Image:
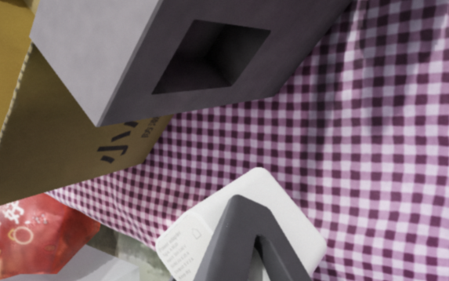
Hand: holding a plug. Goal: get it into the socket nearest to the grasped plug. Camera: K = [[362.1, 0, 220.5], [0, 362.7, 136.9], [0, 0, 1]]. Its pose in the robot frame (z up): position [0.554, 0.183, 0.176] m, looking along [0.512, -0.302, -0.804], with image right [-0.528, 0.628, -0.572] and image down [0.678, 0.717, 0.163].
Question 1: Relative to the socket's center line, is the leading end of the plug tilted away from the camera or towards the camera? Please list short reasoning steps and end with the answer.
If it were straight, the plug would be seen about 79° from end-on
It's seen about 85° from end-on
Its back end leans 85 - 79 = 6° away from the camera, so its leading end points towards the camera
So: Towards

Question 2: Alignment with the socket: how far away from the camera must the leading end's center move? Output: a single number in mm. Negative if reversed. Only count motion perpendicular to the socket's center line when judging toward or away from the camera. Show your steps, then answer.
Leading end at [210, 199], socket at [217, 59]
Gap along the axis ≈ 31.2 mm
Pushed straight in, it lands at [159, 136]
Its miss has a component of 19.7 px away from the camera
Scale that way ≈ 1.22 px/mm
Offset = 19.7 / 1.22 = 16.1 mm
So: -16.1

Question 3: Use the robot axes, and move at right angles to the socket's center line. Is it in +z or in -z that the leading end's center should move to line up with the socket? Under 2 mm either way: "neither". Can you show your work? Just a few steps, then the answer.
Move right ≈ 33.3 mm, along [-0.84, 0.00, -0.54]
Move away from the camera ≈ -16.1 mm, along [0.54, 0.00, -0.84]
z: 33.3 × -0.54 + -16.1 × -0.84 = -4.5 mm
So: -z

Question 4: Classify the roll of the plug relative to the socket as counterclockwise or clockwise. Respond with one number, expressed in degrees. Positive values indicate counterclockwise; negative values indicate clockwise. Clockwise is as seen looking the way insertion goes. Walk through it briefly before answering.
Across its leading end, its midline runs from [193, 215] to [229, 182]
Matched to the socket, that would run from [193, 216] to [229, 181]
So it's rolled about 1° counterclockwise
So: 1

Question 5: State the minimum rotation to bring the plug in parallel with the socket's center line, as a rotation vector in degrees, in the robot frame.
[4, 0, 5]

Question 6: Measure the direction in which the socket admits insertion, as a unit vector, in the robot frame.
[0.00, -1.00, 0.00]

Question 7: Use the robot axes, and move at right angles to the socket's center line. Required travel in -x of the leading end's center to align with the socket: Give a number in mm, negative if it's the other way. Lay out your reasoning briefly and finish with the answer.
Move right ≈ 33.3 mm, along [-0.84, 0.00, -0.54]
Move away from the camera ≈ -16.1 mm, along [0.54, 0.00, -0.84]
x: 33.3 × -0.84 + -16.1 × 0.54 = -36.7 mm
So: 36.7

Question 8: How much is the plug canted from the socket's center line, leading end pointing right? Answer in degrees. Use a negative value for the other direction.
2

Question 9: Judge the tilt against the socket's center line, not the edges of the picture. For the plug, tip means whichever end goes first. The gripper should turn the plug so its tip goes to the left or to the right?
So the tip goes to the left.

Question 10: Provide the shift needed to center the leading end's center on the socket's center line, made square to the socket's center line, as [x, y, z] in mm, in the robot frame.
[-36.8, 0.0, -4.4]
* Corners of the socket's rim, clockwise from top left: [194, 19], [272, 30], [232, 86], [150, 94]
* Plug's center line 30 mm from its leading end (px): [265, 270]
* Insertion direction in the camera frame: [-0.63, -0.72, 0.30]
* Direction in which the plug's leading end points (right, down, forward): [-0.62, -0.76, 0.20]
